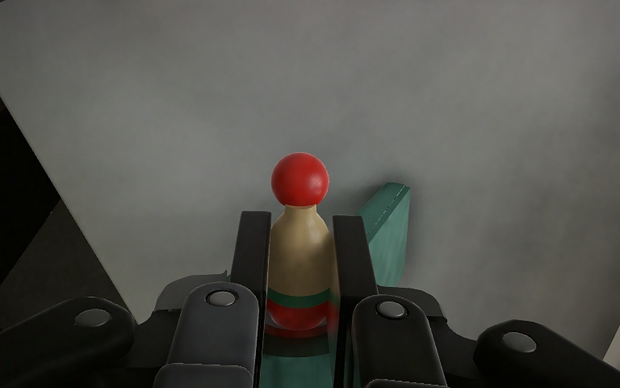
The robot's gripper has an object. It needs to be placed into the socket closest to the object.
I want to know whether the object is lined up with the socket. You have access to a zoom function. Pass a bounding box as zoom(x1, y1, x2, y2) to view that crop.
zoom(170, 88, 470, 388)
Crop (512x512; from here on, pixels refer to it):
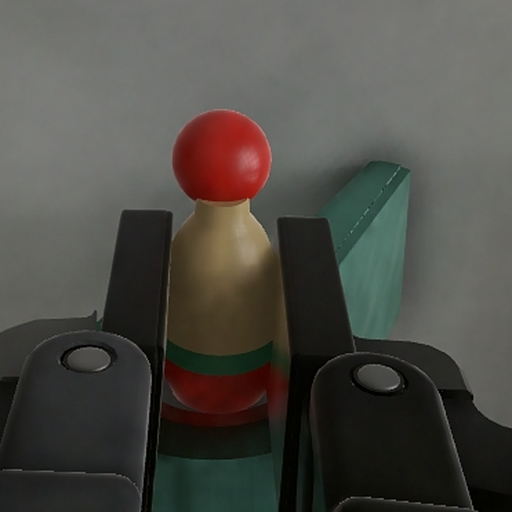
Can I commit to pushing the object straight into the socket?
No. Shift the object 6.1 mm further from the camera. Then guide it straight in.
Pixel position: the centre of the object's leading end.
(218, 387)
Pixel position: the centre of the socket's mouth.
(216, 361)
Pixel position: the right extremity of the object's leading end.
(268, 387)
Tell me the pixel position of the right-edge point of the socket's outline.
(297, 360)
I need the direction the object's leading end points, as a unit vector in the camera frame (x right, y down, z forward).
[-0.03, 0.89, 0.46]
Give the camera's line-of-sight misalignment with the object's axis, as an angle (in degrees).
52 degrees
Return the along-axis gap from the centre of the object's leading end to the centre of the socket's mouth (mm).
0.3 mm
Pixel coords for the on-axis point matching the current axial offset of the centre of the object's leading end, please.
(216, 359)
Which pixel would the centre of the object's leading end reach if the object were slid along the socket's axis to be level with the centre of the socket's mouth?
(218, 389)
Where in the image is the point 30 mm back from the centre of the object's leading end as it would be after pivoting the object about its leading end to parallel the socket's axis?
(216, 186)
